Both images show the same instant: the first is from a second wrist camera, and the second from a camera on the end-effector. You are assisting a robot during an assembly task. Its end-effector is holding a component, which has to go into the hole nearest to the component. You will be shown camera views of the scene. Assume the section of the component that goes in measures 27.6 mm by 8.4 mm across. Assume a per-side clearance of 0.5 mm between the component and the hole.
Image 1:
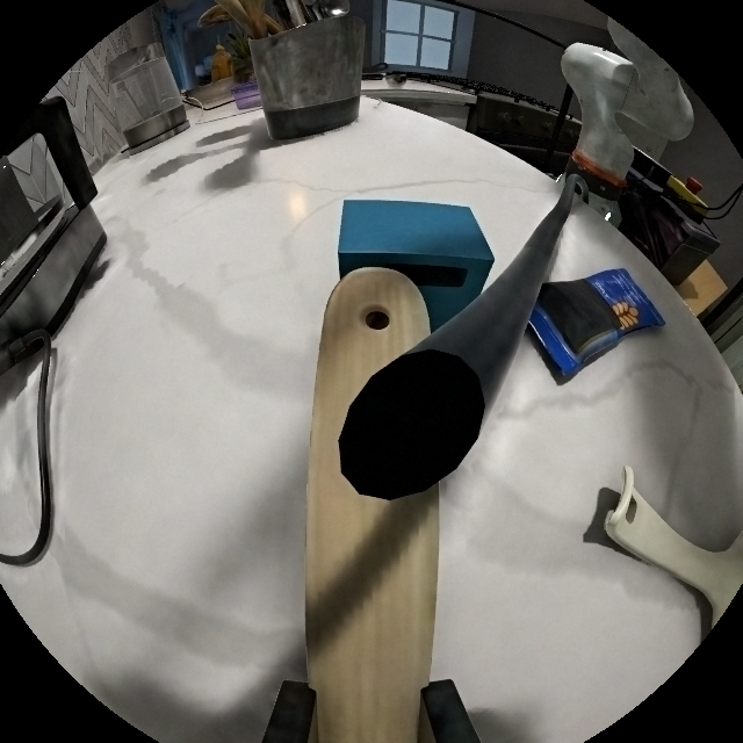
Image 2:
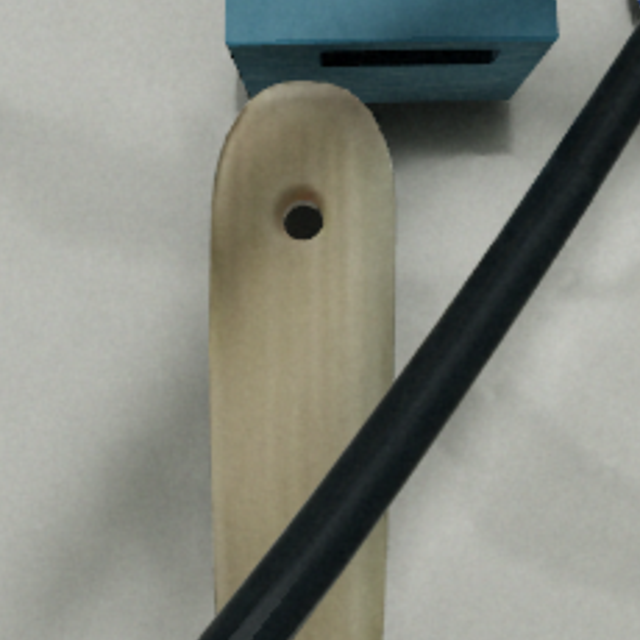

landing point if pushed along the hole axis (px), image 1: [377, 264]
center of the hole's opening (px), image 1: [425, 275]
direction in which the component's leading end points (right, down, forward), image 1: [0.04, -0.88, 0.47]
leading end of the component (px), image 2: [307, 84]
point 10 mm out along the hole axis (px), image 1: [429, 297]
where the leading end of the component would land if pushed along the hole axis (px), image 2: [307, 52]
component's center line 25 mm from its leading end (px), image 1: [375, 342]
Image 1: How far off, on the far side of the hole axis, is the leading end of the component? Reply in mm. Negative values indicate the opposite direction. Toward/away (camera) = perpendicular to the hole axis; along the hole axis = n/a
-7.3
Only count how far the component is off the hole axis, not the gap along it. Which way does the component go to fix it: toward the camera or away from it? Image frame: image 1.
Away from the camera, 7.3 mm.
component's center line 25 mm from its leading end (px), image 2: [301, 247]
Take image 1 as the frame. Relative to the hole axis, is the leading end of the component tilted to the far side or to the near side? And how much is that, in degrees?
0 deg
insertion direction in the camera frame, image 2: [-0.03, -0.99, 0.15]
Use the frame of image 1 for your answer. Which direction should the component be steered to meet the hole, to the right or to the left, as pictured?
It should be steered to the right.
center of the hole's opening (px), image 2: [408, 57]
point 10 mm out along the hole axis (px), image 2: [410, 119]
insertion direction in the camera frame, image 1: [-0.02, -0.87, 0.49]
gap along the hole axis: 5.1 mm
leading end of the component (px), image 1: [377, 275]
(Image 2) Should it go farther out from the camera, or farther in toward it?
Farther out from the camera, 4.7 mm.
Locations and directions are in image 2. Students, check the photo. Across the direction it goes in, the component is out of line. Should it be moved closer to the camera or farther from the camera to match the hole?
Farther
